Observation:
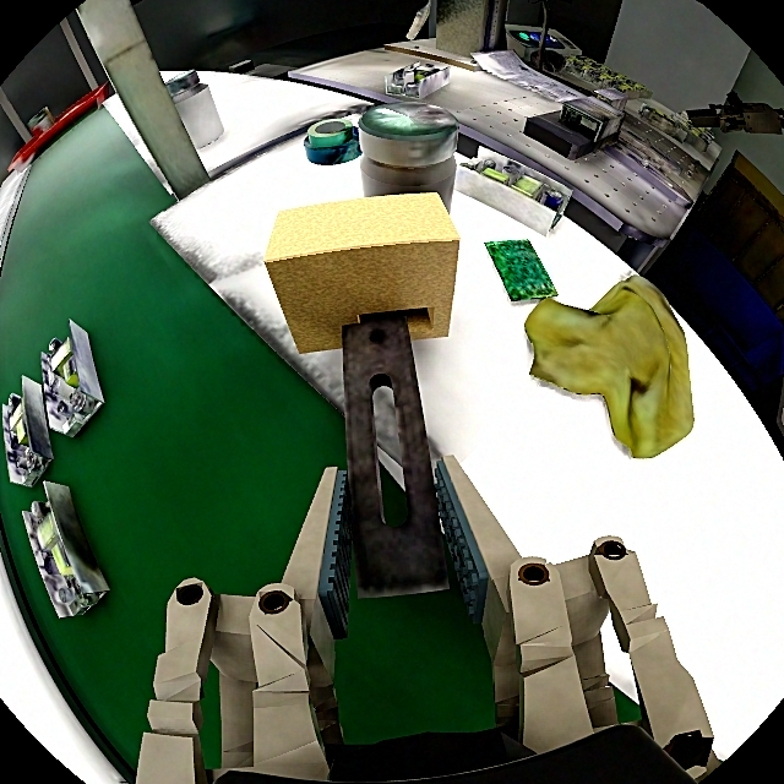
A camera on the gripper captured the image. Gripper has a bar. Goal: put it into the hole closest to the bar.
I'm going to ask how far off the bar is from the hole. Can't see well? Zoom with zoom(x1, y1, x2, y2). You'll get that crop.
zoom(210, 240, 500, 530)
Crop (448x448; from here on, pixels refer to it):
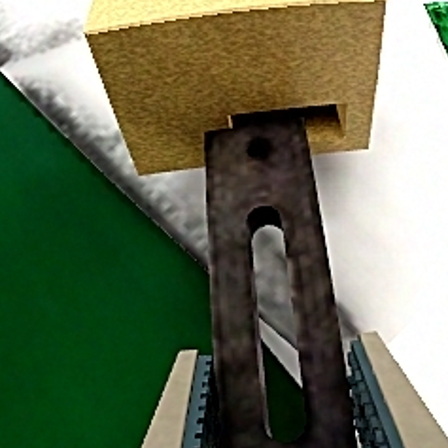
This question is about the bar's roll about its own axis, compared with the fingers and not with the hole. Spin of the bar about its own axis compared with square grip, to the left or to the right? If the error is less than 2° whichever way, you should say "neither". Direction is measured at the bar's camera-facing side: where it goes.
left
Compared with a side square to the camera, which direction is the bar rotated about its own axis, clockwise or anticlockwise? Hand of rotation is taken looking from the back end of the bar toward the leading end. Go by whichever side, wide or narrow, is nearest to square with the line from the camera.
anticlockwise
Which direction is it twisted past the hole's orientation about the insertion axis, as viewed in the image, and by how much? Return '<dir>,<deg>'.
counterclockwise,4
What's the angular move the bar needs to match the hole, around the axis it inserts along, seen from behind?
4 degrees clockwise
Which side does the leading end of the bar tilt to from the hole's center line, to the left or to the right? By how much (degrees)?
right, 1°
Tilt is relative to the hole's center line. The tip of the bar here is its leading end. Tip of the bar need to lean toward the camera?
No
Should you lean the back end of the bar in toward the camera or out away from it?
toward
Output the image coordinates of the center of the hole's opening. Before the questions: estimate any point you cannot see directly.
(288, 126)
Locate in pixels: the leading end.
(256, 134)
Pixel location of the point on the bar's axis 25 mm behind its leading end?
(263, 202)
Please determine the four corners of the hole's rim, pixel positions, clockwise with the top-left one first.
(227, 115), (347, 102), (344, 138), (233, 150)
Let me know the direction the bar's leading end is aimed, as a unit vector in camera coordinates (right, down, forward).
[-0.10, -0.86, 0.50]
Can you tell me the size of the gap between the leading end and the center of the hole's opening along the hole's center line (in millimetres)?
1.6 mm
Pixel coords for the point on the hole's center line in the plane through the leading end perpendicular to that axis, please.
(289, 130)
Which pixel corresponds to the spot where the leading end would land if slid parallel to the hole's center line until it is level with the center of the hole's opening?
(255, 131)
